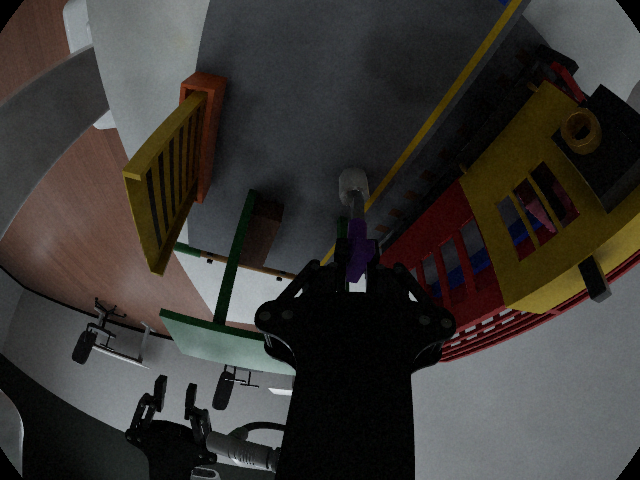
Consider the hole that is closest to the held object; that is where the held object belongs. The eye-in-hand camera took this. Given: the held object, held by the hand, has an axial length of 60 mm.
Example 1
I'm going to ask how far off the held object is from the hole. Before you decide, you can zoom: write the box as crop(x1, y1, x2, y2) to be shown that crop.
crop(320, 150, 420, 250)
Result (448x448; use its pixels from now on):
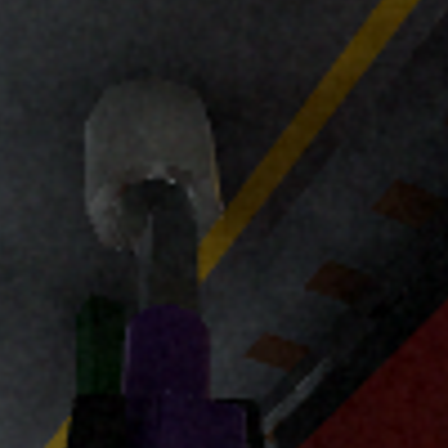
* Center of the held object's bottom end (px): [169, 222]
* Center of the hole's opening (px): [154, 212]
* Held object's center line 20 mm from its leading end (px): [167, 311]
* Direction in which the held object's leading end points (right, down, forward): [0.11, -0.79, 0.61]
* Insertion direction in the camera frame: [0.04, -0.80, 0.60]
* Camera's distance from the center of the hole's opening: 20.5 cm
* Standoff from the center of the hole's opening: 8.1 mm
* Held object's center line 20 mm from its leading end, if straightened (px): [175, 312]
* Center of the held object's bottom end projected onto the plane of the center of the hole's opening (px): [166, 189]

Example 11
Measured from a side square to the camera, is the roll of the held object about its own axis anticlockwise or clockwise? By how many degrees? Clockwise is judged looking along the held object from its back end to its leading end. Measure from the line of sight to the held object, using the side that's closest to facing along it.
Hard to tell from this view: probably between 29° clockwise and 2° anticlockwise. I'd look again from closer, or from another side.

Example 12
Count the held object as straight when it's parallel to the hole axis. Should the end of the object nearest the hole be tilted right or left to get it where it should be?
left

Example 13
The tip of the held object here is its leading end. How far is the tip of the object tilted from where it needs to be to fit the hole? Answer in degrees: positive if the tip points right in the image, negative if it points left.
+4°

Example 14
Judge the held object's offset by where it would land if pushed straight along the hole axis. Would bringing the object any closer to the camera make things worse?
Yes

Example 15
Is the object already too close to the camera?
Yes
